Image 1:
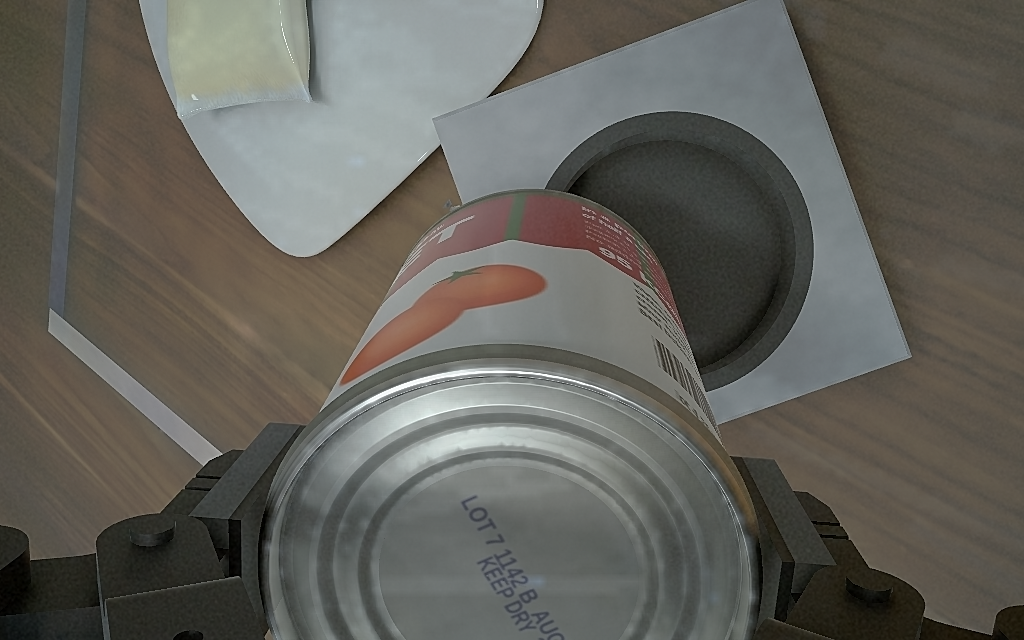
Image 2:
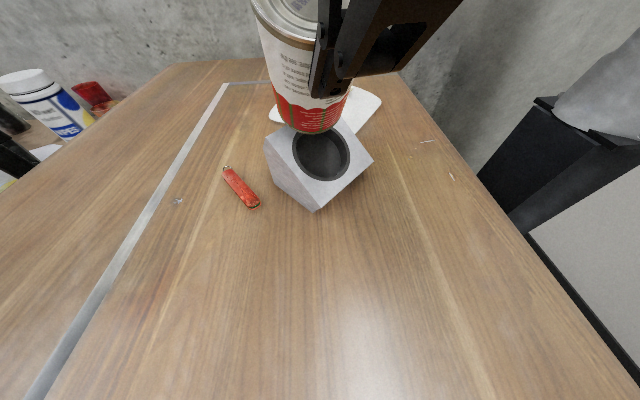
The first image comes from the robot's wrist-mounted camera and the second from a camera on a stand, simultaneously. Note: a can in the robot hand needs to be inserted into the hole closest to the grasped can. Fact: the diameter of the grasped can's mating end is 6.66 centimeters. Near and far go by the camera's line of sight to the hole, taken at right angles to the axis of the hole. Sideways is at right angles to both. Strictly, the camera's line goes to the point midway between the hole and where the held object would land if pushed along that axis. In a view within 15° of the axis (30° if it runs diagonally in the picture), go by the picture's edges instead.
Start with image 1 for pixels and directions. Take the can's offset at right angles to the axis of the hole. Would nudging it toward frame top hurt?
No
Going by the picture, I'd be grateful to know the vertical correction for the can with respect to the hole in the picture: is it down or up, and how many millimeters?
Up, 20 mm
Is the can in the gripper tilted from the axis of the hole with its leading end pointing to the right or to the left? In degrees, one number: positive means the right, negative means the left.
0
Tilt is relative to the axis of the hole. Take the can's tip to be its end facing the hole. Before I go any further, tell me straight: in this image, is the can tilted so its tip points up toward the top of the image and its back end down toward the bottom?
Yes
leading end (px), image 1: (531, 329)
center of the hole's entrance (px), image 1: (670, 254)
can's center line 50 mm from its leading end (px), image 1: (522, 424)
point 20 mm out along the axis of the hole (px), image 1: (679, 249)
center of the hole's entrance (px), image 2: (322, 151)
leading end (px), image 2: (310, 103)
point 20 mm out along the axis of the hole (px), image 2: (329, 144)
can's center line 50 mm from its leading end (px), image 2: (312, 63)
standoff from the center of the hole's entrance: 43 mm
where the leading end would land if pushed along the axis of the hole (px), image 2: (298, 126)
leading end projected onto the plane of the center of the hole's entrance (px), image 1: (536, 325)
